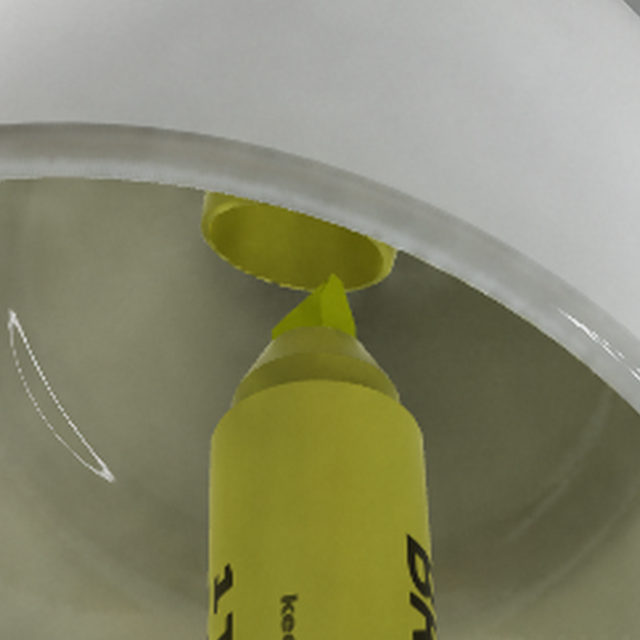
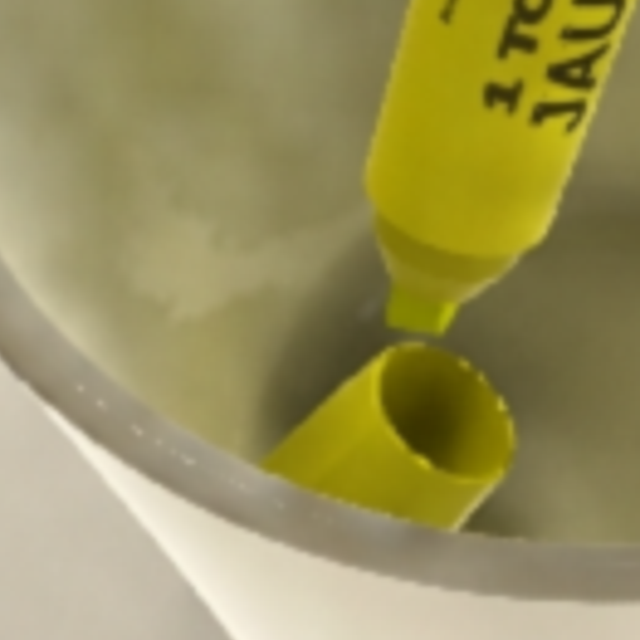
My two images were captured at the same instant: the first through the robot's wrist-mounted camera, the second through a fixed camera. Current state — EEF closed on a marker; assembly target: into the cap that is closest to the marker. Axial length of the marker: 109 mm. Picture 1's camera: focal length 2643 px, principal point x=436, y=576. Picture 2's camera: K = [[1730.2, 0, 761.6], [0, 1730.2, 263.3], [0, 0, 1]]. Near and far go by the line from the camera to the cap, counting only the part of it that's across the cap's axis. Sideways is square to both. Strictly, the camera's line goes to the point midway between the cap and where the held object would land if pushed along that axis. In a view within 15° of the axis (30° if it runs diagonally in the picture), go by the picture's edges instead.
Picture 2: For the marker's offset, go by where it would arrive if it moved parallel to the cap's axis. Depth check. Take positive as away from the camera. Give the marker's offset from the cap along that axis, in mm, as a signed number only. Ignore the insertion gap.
-4.4

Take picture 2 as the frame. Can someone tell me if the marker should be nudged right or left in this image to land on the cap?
It should be nudged right.

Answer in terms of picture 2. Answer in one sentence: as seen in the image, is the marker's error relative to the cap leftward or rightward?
Its error is leftward.

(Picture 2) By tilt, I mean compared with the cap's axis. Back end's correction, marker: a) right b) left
a
